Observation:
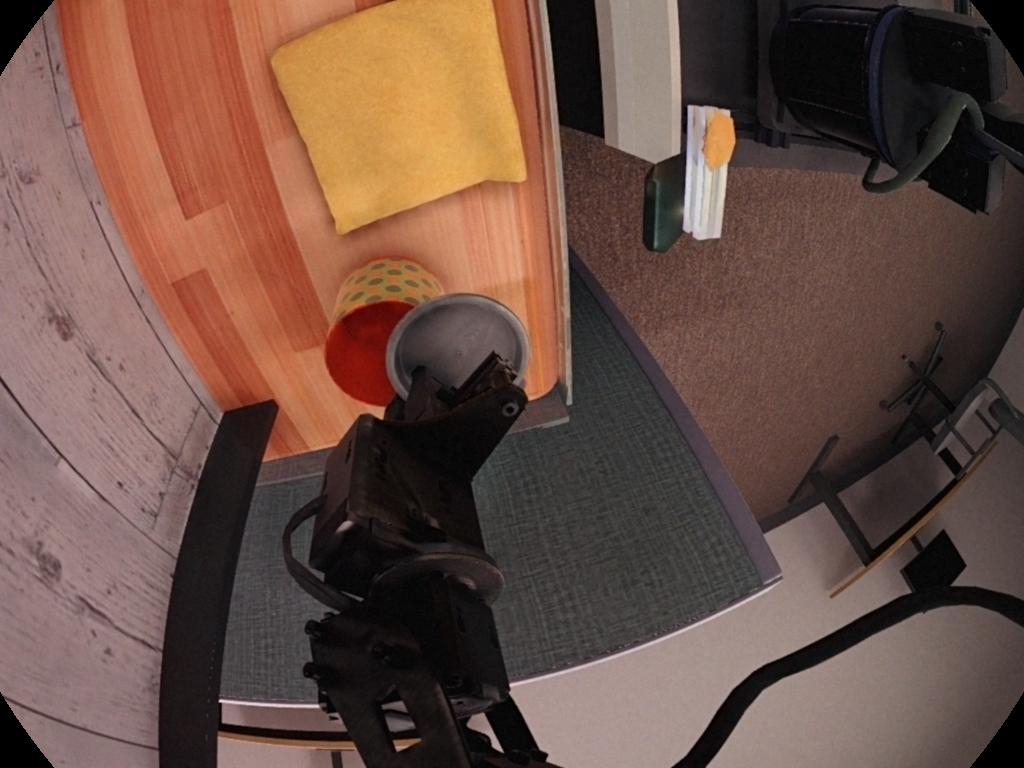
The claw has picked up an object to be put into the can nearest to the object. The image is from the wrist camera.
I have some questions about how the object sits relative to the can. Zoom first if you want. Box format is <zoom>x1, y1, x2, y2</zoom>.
<zoom>210, 80, 630, 500</zoom>
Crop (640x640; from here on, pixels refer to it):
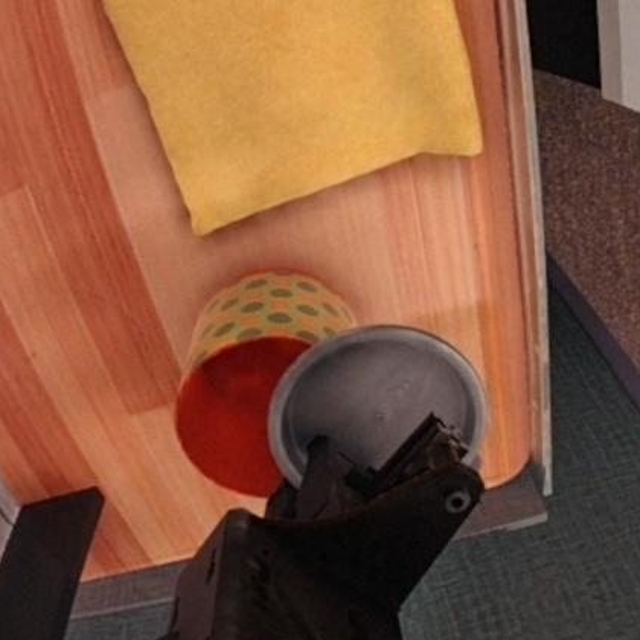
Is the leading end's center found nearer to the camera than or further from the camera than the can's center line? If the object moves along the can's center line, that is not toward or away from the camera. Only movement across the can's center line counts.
Nearer
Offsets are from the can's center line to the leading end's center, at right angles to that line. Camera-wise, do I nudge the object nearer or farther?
farther
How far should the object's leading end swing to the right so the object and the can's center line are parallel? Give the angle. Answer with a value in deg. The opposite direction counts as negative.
-1
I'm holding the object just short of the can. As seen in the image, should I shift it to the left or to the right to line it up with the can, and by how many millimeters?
To the left, 32 mm
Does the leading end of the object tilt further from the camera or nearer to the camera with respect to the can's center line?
Further
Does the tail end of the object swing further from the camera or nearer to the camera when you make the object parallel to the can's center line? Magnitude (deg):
4 degrees further
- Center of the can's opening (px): (273, 425)
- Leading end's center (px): (377, 417)
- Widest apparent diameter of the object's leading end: 182 px
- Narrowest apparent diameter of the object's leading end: 153 px
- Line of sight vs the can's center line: 36 degrees
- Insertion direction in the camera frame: [-0.22, -0.64, 0.74]
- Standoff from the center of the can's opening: 6 mm
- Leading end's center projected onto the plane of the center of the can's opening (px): (375, 405)
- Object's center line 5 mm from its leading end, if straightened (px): (379, 427)
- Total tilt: 4 degrees
